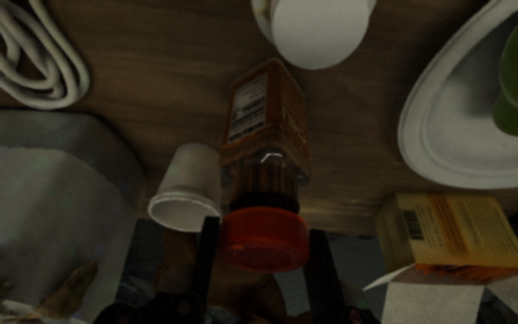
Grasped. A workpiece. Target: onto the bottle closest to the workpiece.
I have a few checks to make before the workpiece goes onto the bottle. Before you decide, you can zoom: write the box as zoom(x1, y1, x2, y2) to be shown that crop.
zoom(200, 160, 320, 280)
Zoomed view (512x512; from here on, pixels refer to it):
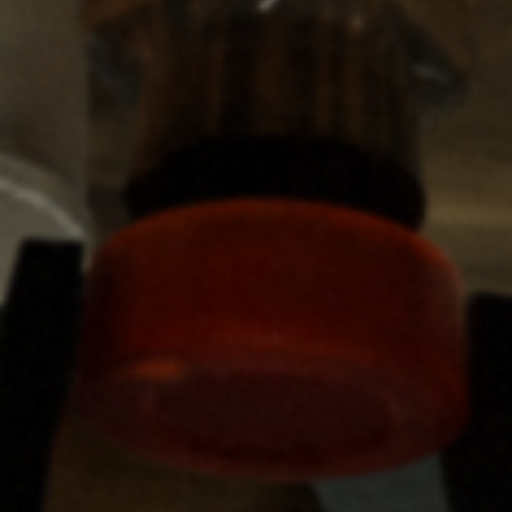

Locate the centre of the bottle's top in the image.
[274, 208]

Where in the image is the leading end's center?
[274, 292]

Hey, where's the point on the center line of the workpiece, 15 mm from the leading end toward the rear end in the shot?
[270, 418]

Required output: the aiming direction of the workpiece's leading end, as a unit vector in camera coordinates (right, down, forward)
[0.04, -0.77, 0.63]

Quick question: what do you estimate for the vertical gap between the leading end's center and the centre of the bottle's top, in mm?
10.3 mm

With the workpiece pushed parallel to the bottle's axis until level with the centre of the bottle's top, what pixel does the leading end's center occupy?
[276, 215]

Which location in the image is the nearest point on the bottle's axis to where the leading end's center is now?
[272, 286]

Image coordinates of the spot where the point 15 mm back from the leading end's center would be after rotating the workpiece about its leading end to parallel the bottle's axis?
[270, 418]

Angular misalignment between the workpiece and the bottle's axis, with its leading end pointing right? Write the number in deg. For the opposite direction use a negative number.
0

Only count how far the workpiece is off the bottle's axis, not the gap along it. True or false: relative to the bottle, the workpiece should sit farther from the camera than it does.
False
